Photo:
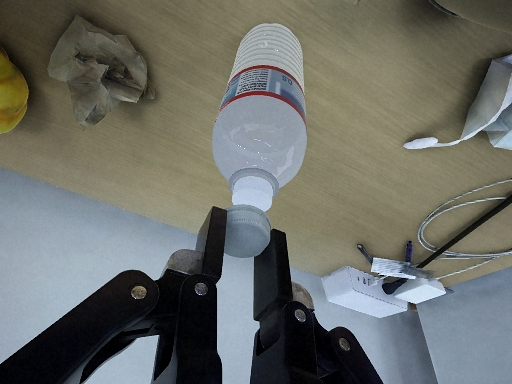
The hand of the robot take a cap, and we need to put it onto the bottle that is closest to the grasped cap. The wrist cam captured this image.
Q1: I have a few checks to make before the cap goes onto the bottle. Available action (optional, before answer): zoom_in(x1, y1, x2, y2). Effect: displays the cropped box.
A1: zoom_in(200, 190, 300, 290)
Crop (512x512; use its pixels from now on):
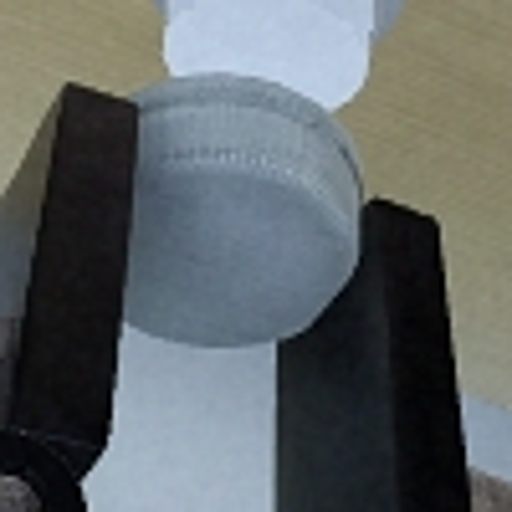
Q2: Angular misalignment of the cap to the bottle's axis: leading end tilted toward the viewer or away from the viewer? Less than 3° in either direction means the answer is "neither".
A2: Away
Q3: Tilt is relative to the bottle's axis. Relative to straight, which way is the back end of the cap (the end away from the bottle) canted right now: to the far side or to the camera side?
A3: Camera side
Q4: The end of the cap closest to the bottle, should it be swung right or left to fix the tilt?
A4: It should be swung right.
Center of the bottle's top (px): [264, 60]
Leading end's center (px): [221, 176]
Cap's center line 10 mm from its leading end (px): [216, 253]
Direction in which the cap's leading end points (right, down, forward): [0.01, -0.63, 0.77]
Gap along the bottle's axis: 16 mm
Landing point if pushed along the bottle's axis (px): [238, 53]
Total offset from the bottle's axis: 3 mm
